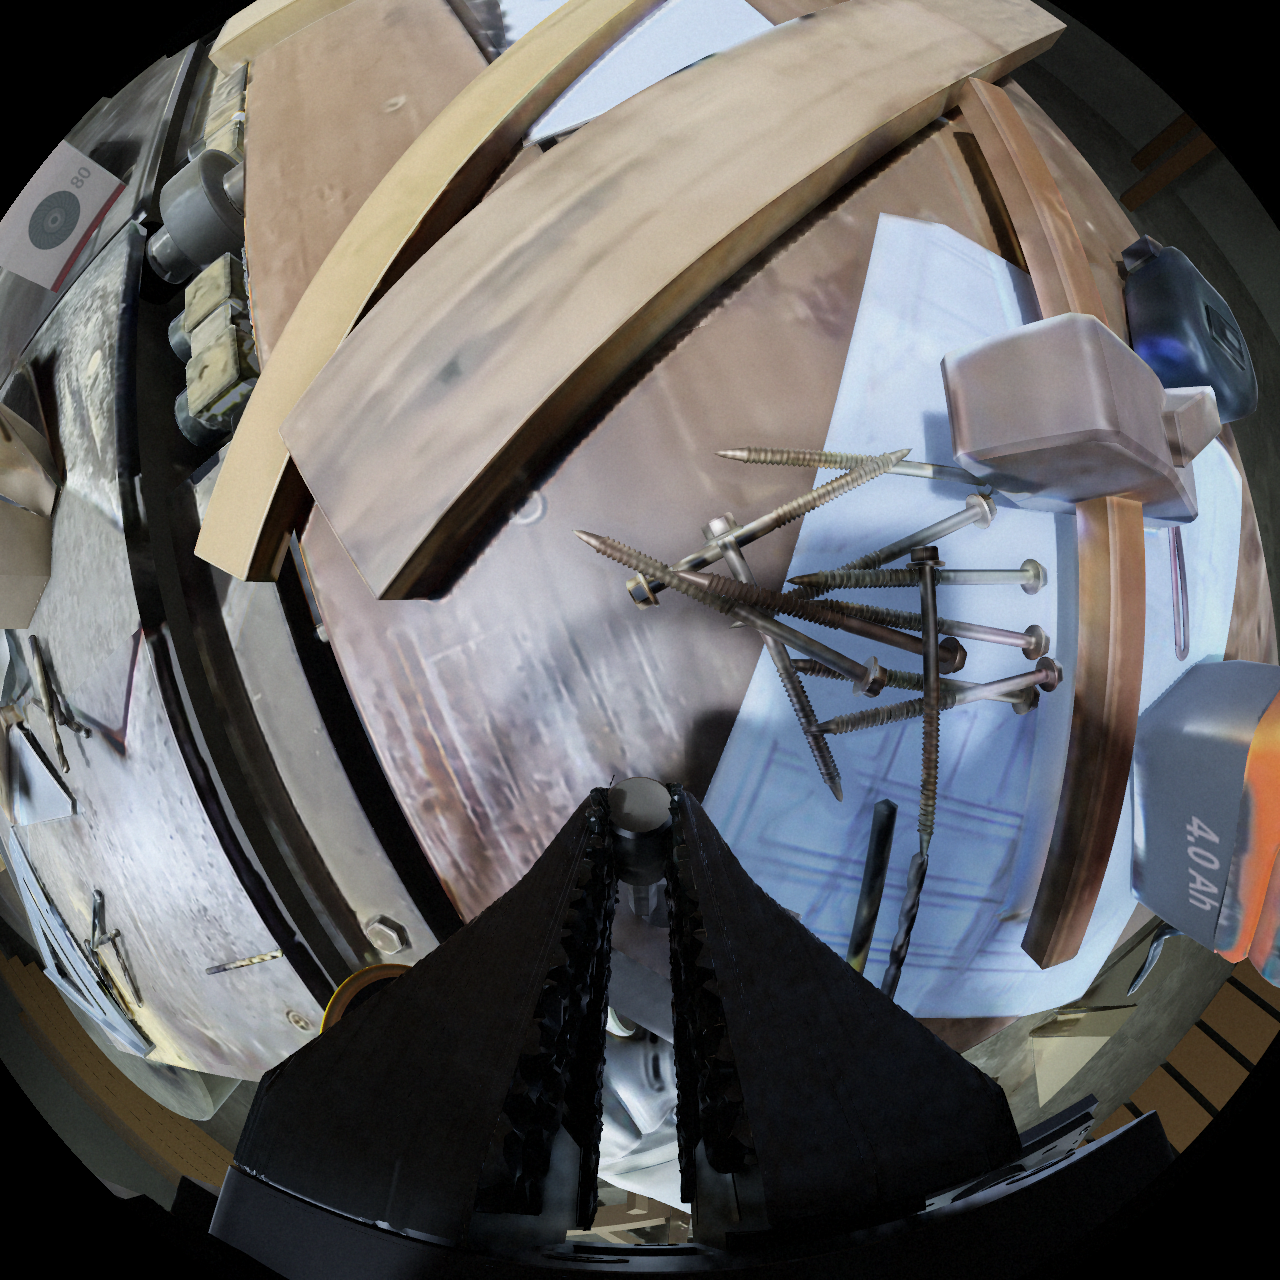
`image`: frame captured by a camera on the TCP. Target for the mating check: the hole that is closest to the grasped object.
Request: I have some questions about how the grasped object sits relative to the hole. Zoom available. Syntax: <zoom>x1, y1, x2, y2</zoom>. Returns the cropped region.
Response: <zoom>470, 730, 750, 1010</zoom>
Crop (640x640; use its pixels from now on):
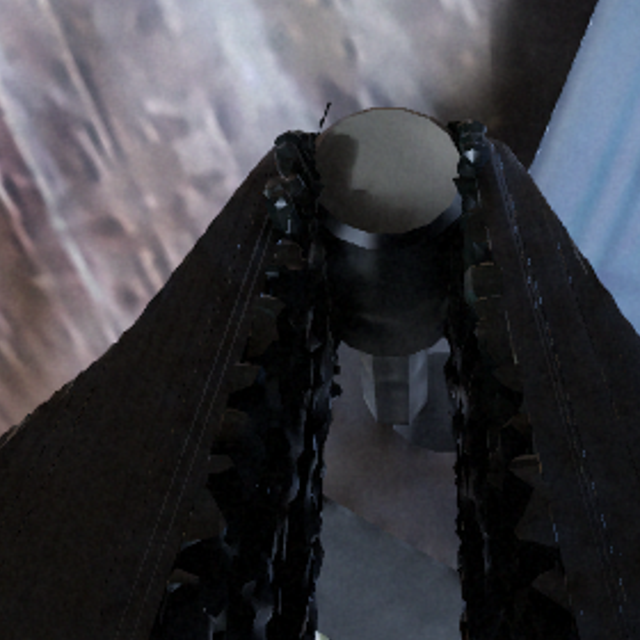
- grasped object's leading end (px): (395, 402)
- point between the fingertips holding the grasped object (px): (391, 188)
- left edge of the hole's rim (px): (384, 399)
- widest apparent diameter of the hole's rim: 126 px
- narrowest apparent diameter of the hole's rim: 100 px
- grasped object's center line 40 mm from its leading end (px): (388, 216)
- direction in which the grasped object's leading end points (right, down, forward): [0.02, 0.77, 0.64]
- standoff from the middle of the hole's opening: 3 mm
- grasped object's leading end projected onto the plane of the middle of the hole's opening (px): (395, 415)
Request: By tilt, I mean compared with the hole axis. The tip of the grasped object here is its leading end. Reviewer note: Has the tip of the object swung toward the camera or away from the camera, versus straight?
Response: The tip has swung 12° away from the camera.
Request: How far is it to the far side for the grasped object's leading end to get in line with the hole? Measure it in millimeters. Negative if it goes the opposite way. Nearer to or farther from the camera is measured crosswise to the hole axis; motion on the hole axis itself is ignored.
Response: 2
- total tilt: 12°
